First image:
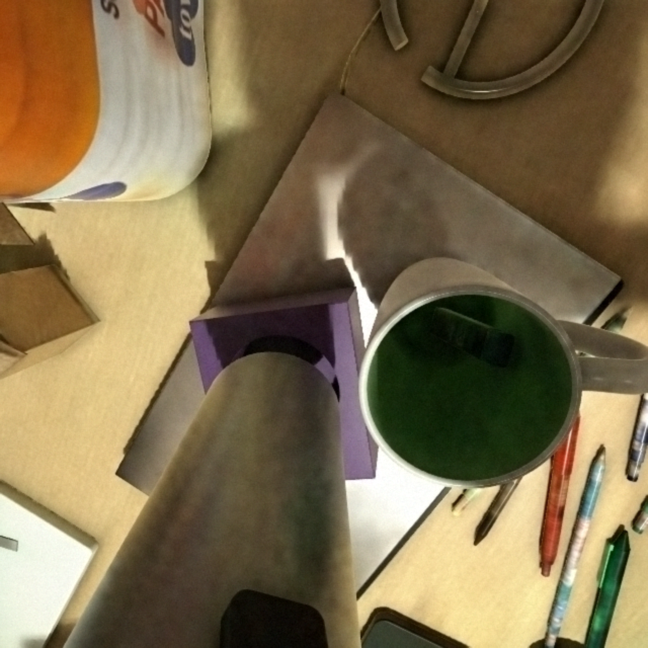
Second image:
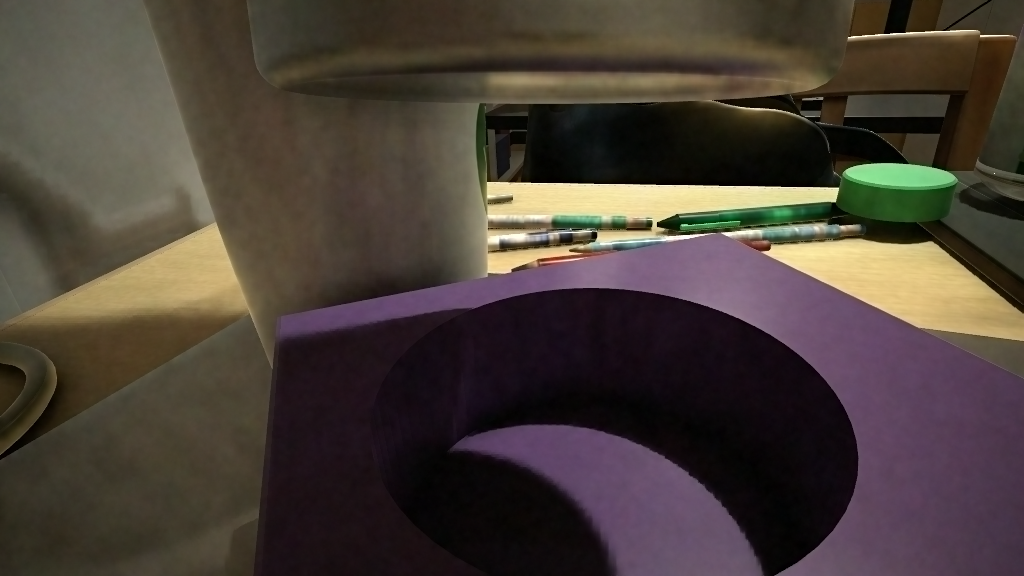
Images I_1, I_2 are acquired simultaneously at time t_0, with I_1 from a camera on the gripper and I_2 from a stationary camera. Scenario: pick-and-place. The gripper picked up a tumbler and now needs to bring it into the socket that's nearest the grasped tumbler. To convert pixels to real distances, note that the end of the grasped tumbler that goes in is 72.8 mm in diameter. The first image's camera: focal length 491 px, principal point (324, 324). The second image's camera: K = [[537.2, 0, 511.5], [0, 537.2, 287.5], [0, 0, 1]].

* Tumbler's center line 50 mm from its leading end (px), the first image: (261, 466)

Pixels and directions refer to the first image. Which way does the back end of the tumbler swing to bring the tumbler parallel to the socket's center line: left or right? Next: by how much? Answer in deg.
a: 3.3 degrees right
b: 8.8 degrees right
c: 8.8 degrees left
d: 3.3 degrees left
c

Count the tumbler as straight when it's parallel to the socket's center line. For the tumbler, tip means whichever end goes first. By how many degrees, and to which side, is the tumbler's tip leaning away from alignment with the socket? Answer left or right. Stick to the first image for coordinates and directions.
8.8 degrees, left
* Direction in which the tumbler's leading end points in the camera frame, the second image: [0.00, 0.96, 0.29]
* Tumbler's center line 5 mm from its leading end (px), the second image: (541, 56)
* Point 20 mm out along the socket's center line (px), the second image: (601, 280)
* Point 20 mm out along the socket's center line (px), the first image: (273, 404)

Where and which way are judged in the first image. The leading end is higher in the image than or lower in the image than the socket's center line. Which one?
Higher

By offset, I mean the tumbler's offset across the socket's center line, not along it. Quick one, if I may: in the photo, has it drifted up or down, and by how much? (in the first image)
Up, 7 mm
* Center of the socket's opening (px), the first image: (281, 391)
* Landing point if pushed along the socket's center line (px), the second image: (547, 369)
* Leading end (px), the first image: (273, 412)
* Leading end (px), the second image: (541, 94)

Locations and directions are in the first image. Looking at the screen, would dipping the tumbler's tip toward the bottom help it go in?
Yes

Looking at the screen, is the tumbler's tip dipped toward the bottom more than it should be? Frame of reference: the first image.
No
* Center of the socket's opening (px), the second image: (598, 387)

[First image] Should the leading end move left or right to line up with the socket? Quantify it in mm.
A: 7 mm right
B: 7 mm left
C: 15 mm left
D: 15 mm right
B

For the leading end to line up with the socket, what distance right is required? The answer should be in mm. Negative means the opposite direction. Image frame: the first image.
-7
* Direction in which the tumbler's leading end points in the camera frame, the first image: [0.01, -0.32, 0.95]
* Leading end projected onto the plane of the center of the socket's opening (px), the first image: (292, 382)
